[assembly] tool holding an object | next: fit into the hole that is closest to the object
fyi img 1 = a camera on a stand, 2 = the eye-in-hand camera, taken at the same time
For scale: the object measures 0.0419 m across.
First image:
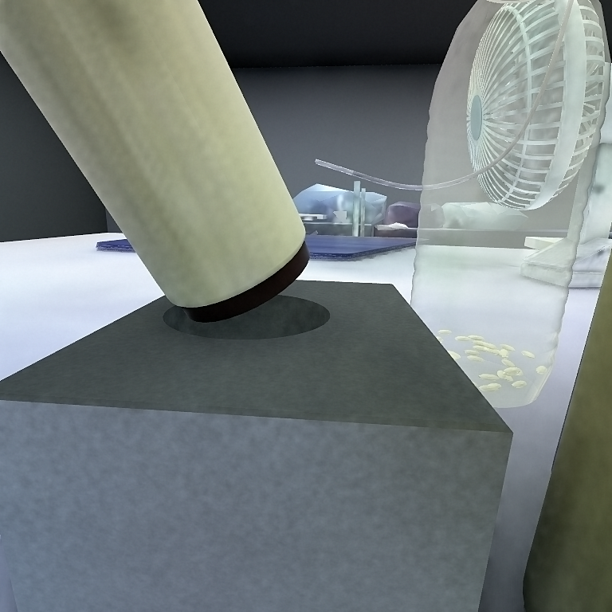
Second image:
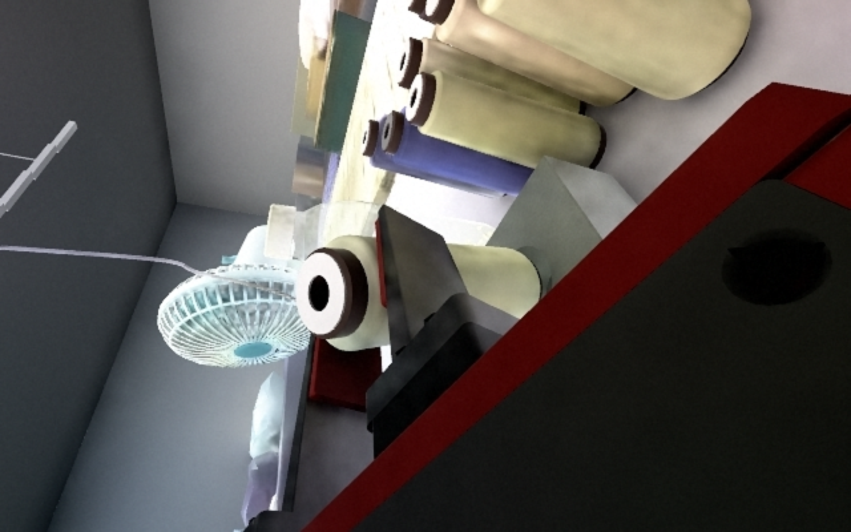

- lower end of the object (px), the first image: [247, 278]
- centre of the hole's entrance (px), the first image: [249, 311]
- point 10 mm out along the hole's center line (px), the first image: [249, 278]
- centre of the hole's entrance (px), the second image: [522, 288]
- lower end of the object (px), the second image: [507, 287]
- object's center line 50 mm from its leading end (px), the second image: [454, 289]
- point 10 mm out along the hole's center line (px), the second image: [506, 286]
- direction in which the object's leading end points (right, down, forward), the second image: [0.63, 0.03, 0.77]
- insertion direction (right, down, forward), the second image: [0.92, 0.13, 0.37]
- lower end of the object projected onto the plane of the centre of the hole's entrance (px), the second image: [522, 289]
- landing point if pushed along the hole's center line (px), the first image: [247, 311]
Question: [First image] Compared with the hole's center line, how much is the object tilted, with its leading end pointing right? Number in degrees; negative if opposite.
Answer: +26
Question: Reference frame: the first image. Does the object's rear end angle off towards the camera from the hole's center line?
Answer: yes
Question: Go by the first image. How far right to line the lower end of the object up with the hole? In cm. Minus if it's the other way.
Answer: +0.1
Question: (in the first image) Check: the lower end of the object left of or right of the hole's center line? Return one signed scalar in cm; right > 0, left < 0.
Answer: -0.1
